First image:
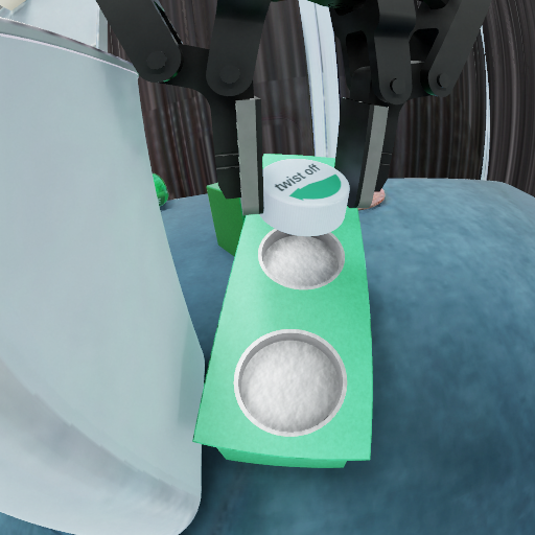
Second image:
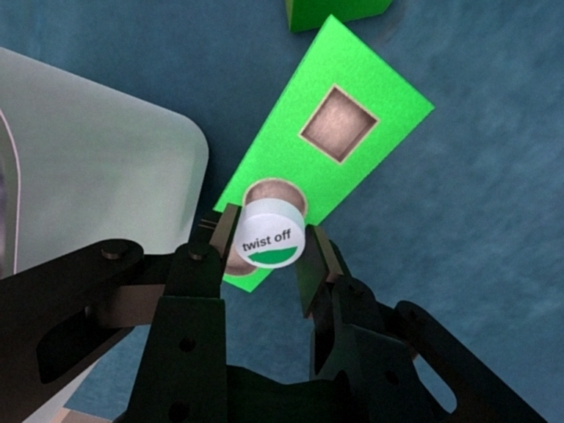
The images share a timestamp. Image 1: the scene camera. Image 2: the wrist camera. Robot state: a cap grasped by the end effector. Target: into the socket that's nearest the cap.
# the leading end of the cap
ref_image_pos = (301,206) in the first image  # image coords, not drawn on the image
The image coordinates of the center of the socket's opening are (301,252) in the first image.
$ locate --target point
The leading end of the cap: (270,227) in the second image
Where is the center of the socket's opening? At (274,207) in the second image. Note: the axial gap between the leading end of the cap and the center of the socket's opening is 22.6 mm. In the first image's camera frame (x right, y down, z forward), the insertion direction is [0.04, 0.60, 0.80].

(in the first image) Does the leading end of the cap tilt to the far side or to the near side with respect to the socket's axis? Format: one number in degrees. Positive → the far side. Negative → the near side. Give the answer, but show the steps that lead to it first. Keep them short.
If it were straight, the cap would be seen about 50° from end-on
It's seen about 54° from end-on
Its back end leans 54 - 50 = 4° to the far side, so its leading end points to the near side
Answer: -4

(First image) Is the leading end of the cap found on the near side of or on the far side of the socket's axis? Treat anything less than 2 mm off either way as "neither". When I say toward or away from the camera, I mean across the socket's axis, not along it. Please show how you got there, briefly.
The first image: leading end at (301,206), socket at (301,252)
The second image: leading end at (270,227), socket at (274,207)
Let g be the gap along the axis, d the offset away from the first image's camera, and s the offset to the right in the first image
s ≈ -1.5 mm
In the first image it looks 17.1 mm out along the axis: 0.64 g + 0.76 d + 0.01 s = 17.1
In the second image it looks 10.0 mm out along the axis: 0.57 g - 0.75 d + 0.33 s = 10.0
Solving: g = 22.8 mm, d = 3.3 mm
Answer: far side
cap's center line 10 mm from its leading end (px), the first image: (304,184)
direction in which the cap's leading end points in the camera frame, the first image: [-0.02, 0.65, 0.76]
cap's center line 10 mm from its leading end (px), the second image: (269,240)
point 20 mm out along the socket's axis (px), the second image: (270,229)
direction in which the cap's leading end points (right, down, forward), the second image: [0.00, -0.55, 0.83]
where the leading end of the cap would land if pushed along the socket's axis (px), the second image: (275,201)
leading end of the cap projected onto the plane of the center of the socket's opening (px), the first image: (298,246)

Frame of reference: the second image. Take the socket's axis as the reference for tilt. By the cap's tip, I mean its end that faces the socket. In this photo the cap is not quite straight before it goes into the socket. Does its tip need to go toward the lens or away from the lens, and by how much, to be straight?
Toward the lens, 3°

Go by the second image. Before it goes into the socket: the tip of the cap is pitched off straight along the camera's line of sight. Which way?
Away from the lens

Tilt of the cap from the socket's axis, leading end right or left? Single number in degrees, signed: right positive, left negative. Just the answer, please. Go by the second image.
-4
